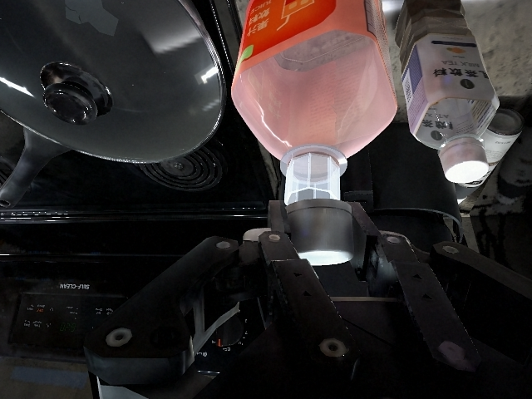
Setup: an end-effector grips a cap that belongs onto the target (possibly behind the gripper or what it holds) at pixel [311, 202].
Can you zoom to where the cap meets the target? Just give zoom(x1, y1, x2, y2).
zoom(260, 180, 400, 320)
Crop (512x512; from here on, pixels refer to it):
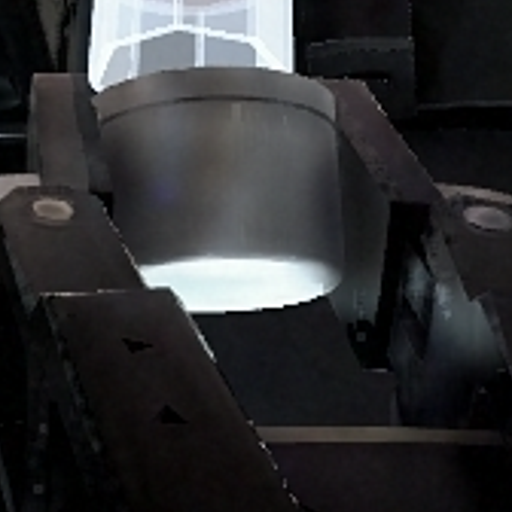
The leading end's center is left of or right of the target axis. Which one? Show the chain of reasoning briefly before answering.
Leading end at (206, 108), target at (187, 81)
Gap along the axis ≈ 3.9 mm
Pushed straight on, it lands at (206, 82)
Its miss has a component of 19.4 px right
Scale that way ≈ 7.76 px/mm
Offset = 19.4 / 7.76 = 2.5 mm
Final answer: right
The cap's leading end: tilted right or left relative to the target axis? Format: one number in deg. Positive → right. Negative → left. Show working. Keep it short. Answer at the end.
Leading end at (206, 108)
20 mm back along its center line: (216, 261)
If it were straight, that would be at (203, 251)
The difference has a component of 12.6 px right
At about 8.36 px/mm, that's 12.6 / 8.36 = 1.5 mm
Its rear end leans asin(1.5 / 20) = 4° that way, so its leading end points left
Final answer: -4
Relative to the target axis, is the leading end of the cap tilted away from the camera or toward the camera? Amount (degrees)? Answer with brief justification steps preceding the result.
If it were straight, the cap would be seen about 59° from end-on
It's seen about 69° from end-on
Its rear end leans 69 - 59 = 10° away from the camera, so its leading end points toward the camera
Final answer: 10 degrees toward
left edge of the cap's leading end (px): (81, 114)
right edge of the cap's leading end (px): (333, 102)
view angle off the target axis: 58 degrees
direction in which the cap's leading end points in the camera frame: [0.00, -0.92, 0.39]
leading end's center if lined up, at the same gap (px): (186, 107)
